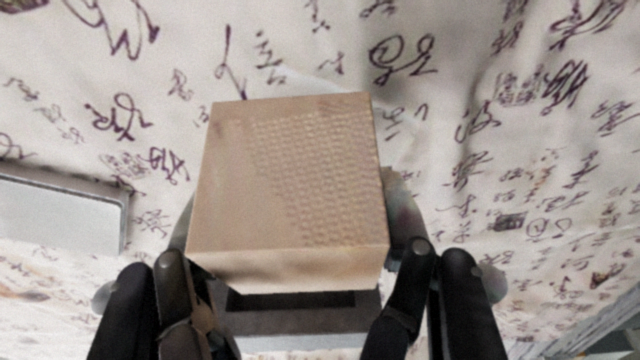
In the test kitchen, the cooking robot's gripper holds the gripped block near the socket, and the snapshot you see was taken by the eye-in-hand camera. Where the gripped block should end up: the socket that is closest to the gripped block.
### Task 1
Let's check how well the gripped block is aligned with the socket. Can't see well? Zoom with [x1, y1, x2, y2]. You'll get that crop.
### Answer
[170, 10, 510, 350]
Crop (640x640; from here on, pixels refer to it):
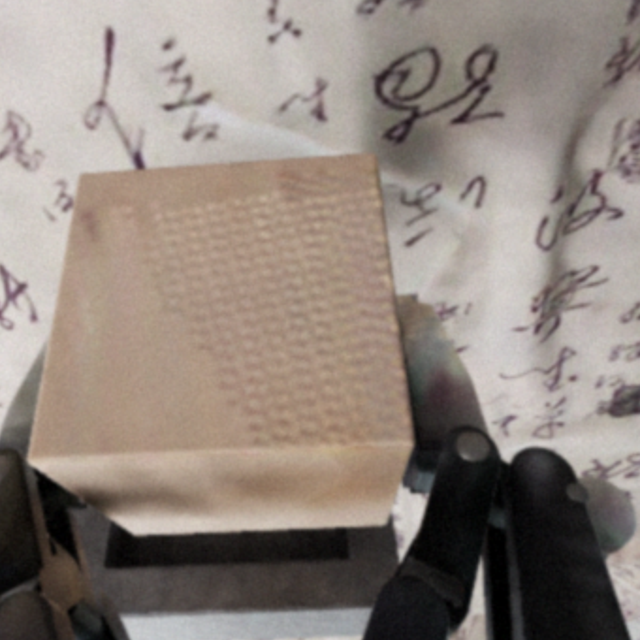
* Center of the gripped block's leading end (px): (258, 411)
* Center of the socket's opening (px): (231, 453)
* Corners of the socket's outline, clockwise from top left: (134, 369), (332, 362), (353, 558), (103, 568)
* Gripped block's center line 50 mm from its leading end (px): (229, 314)
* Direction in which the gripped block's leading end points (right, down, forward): [0.07, 0.49, 0.87]
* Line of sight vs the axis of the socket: 30°
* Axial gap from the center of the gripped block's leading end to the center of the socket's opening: 18.4 mm
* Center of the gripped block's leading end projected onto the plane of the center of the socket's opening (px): (261, 447)
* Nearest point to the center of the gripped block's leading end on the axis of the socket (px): (225, 416)
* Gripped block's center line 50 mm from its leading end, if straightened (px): (246, 269)
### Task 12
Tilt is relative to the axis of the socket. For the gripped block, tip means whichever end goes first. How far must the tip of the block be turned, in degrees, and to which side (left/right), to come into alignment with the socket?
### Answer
5 degrees, left
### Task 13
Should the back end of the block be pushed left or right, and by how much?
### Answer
Right, 5°
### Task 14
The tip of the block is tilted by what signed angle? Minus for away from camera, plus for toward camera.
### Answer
-12°
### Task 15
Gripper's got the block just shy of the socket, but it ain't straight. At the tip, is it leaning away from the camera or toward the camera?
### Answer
Away
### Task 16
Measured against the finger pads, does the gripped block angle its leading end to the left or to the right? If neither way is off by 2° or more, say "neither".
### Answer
neither
